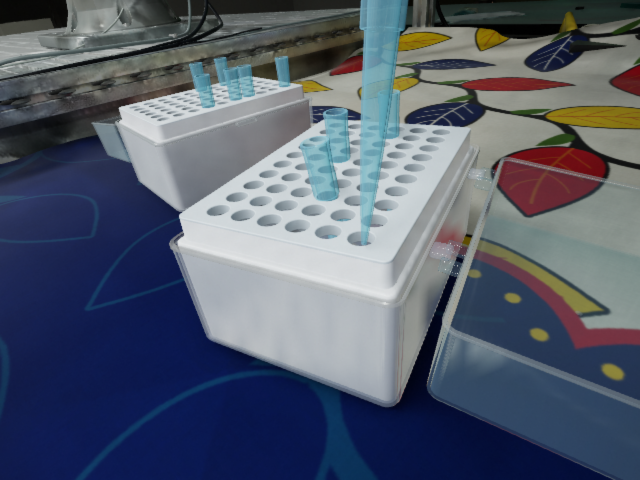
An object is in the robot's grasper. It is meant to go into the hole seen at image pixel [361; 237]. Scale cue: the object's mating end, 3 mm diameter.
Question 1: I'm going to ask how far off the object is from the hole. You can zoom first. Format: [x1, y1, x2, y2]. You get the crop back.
[280, 130, 460, 310]
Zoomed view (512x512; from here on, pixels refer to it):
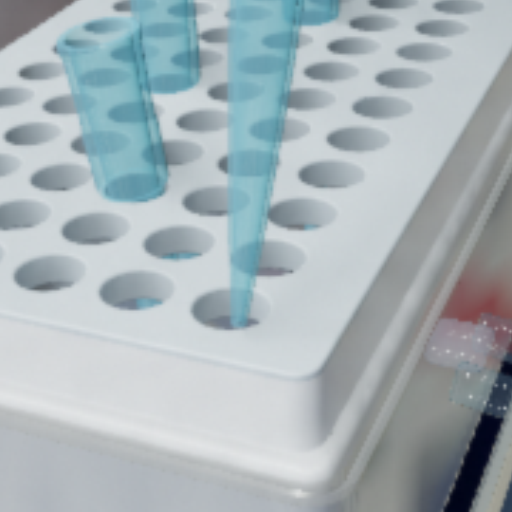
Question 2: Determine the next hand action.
Tilt the object's upper end 6° to the left, pivoting on its leading end. Move the object 0.5 cm away from the viewer. Then guide it straight in.
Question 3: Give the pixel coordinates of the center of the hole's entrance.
[231, 306]
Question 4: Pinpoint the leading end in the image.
[239, 323]
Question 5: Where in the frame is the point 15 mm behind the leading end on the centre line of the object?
[250, 183]
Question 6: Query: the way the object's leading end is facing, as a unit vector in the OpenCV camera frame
[-0.01, 0.83, 0.56]
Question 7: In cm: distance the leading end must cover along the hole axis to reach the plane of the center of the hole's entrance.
0.2 cm
